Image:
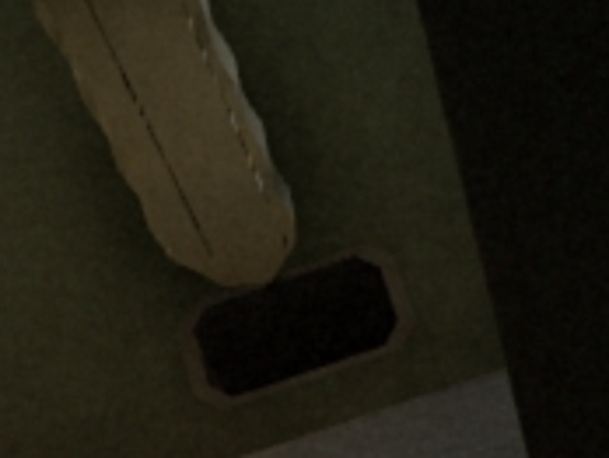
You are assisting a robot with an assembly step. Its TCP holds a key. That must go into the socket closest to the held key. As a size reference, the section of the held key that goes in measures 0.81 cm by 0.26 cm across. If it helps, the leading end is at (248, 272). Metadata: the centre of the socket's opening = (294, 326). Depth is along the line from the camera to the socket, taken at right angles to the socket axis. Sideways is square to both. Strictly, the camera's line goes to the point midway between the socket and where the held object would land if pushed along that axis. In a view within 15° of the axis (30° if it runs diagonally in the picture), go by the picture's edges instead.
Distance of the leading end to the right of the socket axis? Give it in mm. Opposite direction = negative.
-1
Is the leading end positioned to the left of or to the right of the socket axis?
Left
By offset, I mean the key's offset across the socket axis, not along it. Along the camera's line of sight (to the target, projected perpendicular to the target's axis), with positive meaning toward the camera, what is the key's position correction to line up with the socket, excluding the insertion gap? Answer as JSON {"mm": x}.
{"mm": 2}
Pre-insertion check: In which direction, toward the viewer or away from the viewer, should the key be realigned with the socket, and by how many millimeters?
Toward the viewer, 2 mm
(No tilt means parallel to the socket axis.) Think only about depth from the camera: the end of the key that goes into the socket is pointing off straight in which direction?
Toward the camera
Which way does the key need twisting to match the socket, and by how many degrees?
Counterclockwise, 14°
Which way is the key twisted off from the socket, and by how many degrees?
Clockwise, 14°
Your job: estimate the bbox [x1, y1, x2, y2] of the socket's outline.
[187, 249, 404, 404]
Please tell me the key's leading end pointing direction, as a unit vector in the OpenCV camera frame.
[0.24, 0.47, 0.85]
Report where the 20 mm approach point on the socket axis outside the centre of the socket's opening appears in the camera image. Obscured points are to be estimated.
(221, 164)
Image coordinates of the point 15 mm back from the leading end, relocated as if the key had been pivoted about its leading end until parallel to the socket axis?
(190, 147)
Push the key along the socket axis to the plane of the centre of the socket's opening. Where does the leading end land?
(264, 307)
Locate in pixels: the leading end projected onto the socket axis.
(278, 291)
